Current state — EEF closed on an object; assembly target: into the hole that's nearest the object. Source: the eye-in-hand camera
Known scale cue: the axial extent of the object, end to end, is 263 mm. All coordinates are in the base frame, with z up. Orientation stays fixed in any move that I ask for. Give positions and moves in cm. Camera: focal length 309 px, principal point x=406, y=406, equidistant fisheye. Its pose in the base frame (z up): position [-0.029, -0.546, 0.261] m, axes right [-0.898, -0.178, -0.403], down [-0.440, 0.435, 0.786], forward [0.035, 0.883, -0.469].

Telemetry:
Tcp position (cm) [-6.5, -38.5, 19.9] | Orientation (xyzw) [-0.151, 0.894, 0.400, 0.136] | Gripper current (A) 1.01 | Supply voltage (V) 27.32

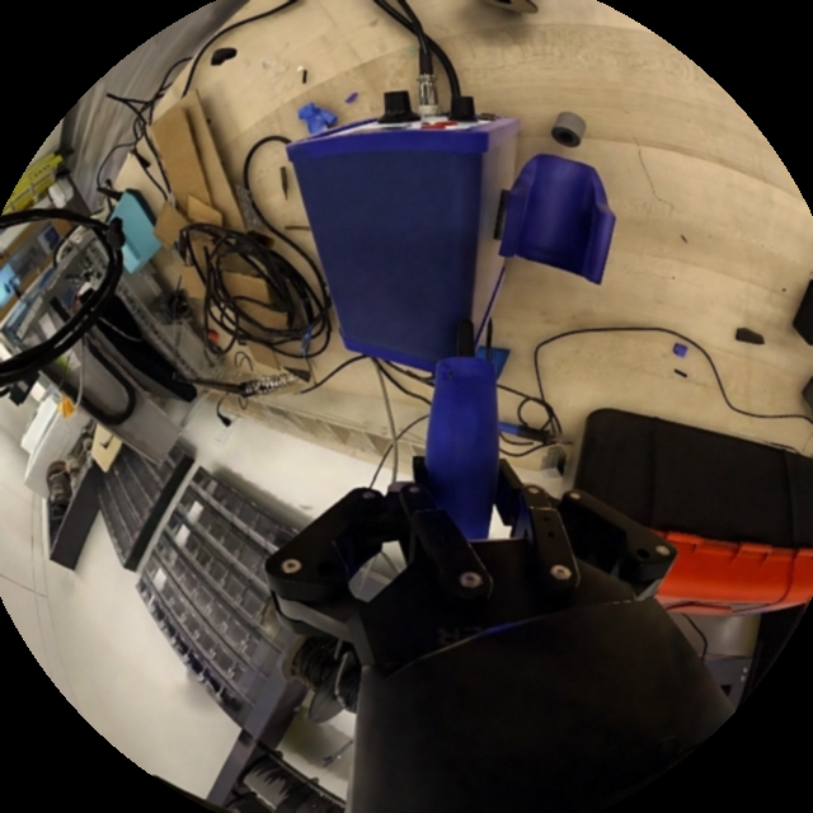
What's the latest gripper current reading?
1.01 A
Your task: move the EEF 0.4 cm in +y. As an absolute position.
[-6.5, -38.1, 19.9]
